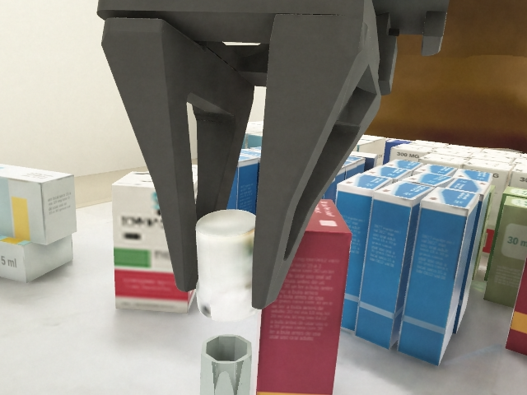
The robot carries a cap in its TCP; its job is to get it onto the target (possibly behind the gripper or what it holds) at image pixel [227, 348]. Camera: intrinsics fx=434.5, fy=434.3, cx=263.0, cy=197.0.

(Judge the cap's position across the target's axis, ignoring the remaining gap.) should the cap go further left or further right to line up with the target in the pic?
further left

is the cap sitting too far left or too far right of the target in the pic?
too far right

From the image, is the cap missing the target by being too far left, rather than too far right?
No

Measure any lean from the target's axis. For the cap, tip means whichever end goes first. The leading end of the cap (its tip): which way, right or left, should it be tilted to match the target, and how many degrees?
Left, 5.1°

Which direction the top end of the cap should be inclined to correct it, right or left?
It should be inclined to the right.

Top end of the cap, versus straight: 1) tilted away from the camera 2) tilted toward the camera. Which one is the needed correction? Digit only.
1

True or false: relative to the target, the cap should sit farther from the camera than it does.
False

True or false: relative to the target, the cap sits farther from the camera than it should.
True

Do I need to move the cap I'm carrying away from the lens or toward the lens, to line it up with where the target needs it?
I need to move it toward the lens.
